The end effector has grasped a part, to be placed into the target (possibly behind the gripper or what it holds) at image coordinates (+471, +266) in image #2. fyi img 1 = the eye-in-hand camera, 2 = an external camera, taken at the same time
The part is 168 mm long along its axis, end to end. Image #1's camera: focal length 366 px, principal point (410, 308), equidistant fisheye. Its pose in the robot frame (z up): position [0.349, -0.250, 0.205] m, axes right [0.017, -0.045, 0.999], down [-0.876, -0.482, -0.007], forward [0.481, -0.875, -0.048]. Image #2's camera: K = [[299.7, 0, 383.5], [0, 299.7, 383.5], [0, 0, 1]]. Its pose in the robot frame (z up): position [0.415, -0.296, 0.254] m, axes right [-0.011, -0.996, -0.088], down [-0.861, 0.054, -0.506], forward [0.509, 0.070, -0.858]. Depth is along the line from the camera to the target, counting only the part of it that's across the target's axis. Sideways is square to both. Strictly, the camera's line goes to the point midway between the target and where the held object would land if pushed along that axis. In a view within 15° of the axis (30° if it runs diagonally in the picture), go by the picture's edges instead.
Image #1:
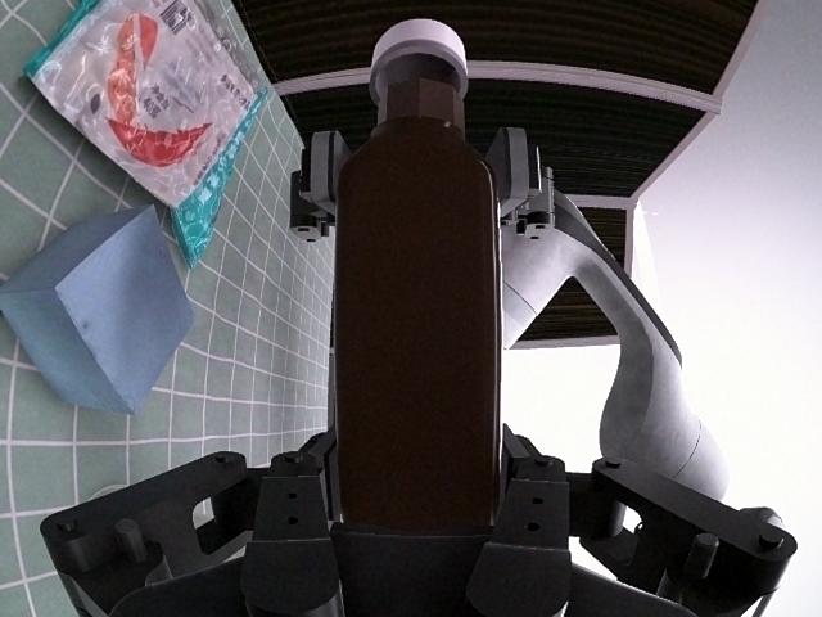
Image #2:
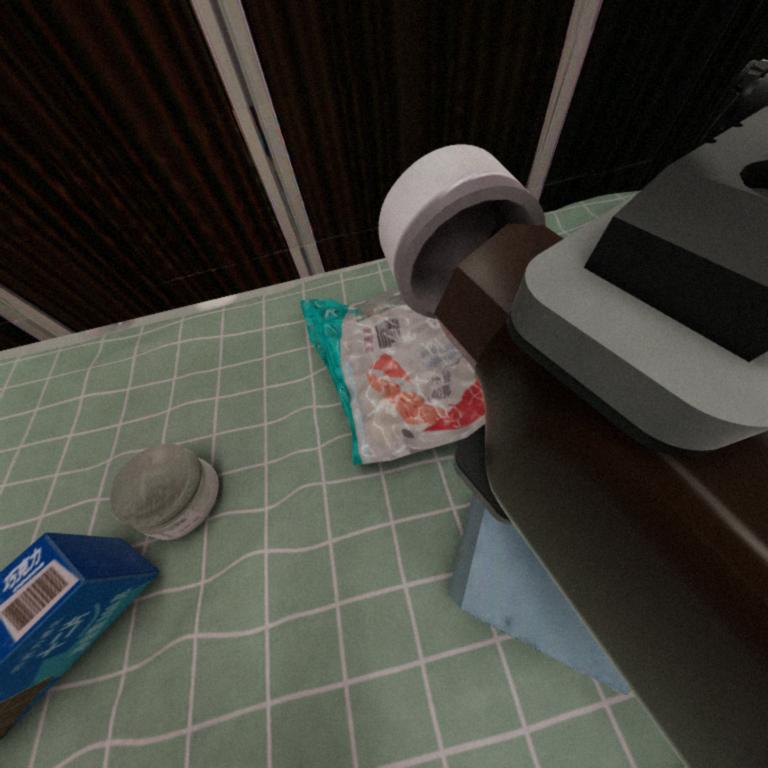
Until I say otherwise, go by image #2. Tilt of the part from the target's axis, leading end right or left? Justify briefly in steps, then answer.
Leading end at (489, 286)
50 mm back along its center line: (698, 477)
If it were straight, that would be at (637, 508)
The difference has a component of 75.8 px right
At about 8.05 px/mm, that's 75.8 / 8.05 = 9.4 mm
Its back end leans asin(9.4 / 50) = 11° that way, so its leading end points left
Answer: left
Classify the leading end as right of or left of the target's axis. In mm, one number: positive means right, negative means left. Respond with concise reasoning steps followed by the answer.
Leading end at (489, 286), target at (471, 266)
Gap along the axis ≈ 8.8 mm
Pushed straight in, it lands at (474, 263)
Its miss has a component of 3.9 px right
Scale that way ≈ 4.45 px/mm
Offset = 3.9 / 4.45 = 0.9 mm
Answer: 0.9
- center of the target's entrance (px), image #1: (418, 85)
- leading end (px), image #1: (420, 101)
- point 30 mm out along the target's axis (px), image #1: (419, 143)
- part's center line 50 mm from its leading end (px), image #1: (421, 233)
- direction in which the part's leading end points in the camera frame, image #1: [0.01, -1.00, 0.02]
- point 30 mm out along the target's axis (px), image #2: (532, 360)
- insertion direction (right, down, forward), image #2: [-0.25, -0.82, 0.51]
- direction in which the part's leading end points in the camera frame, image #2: [-0.48, -0.74, 0.47]
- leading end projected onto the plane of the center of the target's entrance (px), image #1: (420, 86)
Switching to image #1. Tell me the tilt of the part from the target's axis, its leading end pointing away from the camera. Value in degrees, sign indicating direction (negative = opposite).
-14
